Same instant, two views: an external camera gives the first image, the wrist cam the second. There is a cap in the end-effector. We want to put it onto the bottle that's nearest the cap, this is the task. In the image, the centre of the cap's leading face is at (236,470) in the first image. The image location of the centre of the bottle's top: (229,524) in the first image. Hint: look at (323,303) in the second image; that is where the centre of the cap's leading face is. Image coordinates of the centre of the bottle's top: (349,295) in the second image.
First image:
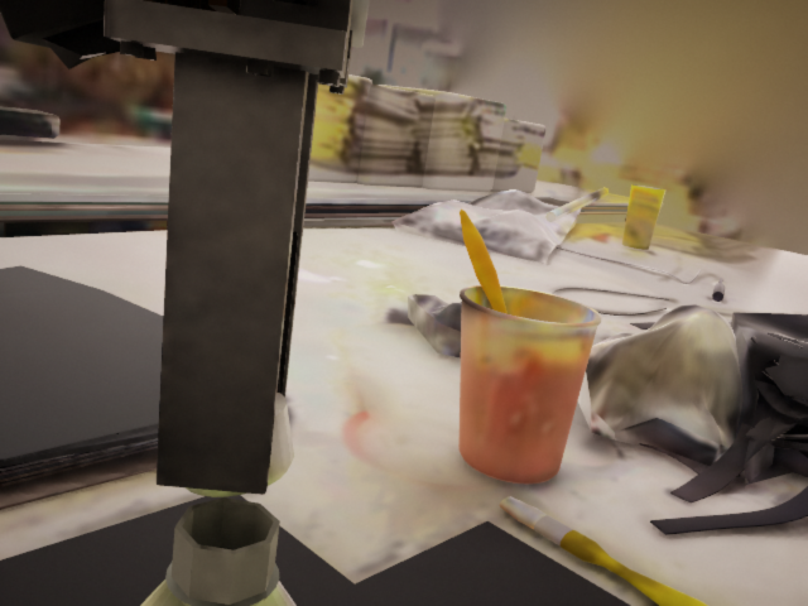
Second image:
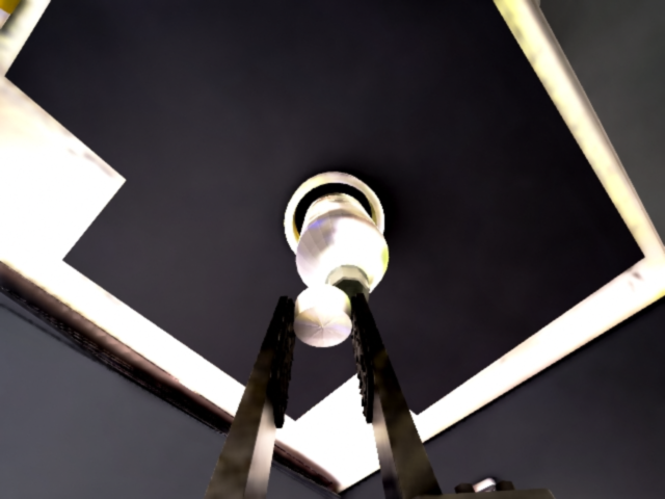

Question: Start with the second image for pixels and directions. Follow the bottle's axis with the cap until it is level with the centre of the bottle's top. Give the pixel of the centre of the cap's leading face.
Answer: (322,298)
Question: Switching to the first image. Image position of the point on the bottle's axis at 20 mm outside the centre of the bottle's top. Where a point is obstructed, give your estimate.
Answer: (236,444)
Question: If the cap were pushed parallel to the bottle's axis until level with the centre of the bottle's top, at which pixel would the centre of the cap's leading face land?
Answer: (234,492)
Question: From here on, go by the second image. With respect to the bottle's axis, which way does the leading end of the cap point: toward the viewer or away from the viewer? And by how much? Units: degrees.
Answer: 12° toward
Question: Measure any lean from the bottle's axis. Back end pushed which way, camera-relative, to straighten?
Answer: Toward the camera.
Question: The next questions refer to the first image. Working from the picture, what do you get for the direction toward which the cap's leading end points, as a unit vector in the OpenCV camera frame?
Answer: [0.06, 0.97, 0.24]
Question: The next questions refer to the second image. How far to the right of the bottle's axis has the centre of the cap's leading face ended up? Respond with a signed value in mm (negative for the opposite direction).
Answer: -14.4
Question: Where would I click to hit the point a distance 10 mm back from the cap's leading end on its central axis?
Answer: (322,317)
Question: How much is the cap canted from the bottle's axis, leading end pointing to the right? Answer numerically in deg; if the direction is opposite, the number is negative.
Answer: 2
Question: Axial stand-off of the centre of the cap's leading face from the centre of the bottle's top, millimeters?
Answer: 6.0 mm
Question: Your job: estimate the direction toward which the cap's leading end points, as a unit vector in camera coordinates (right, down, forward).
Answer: [-0.02, -0.52, 0.85]
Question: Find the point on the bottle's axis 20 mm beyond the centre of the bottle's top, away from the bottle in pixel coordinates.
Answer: (353,315)
